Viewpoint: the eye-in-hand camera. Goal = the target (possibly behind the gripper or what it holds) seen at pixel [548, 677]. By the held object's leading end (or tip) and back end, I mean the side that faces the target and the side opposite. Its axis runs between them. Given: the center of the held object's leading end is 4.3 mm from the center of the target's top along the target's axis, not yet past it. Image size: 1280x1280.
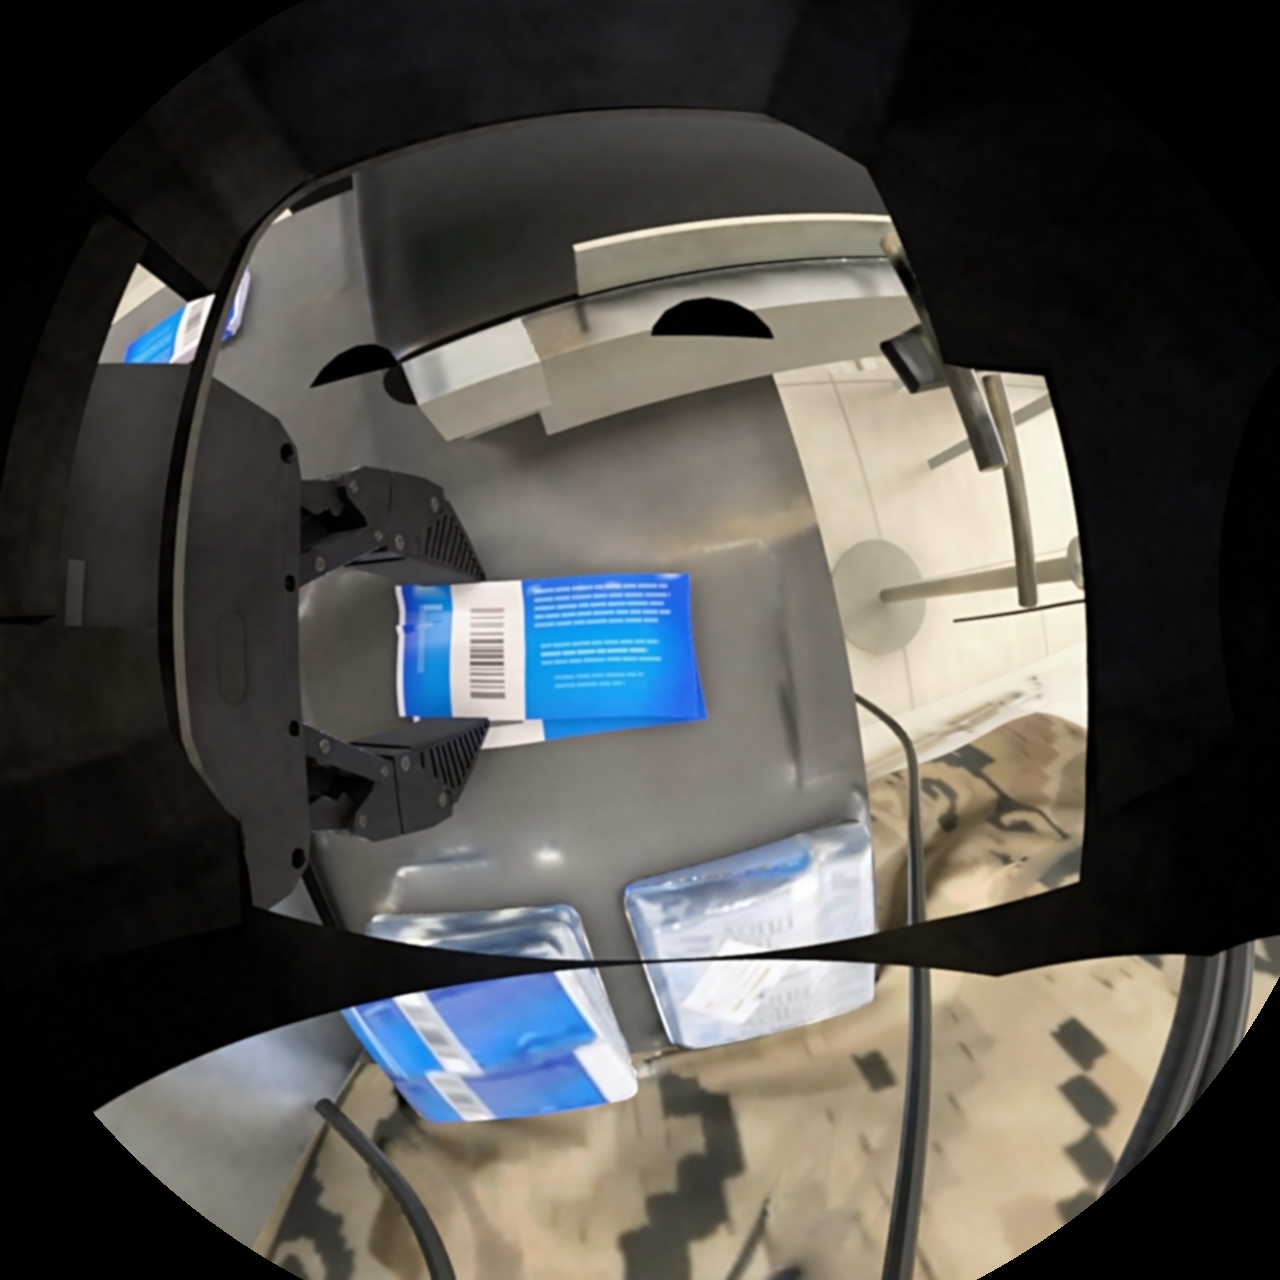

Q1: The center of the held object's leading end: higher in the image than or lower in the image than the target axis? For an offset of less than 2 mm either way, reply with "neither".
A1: Higher
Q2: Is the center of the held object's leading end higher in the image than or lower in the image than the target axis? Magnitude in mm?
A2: Higher, 8.1 mm
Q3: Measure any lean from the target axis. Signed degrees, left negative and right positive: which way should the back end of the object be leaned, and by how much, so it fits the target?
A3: +4.5°
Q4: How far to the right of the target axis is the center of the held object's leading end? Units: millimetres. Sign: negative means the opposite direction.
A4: -4.7
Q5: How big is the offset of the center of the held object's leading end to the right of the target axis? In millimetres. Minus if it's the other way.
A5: -4.7
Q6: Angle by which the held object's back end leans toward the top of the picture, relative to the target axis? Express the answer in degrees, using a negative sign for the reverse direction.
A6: 0.1
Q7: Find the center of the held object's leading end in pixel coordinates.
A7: (535, 658)
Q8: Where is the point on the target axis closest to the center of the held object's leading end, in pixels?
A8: (547, 678)
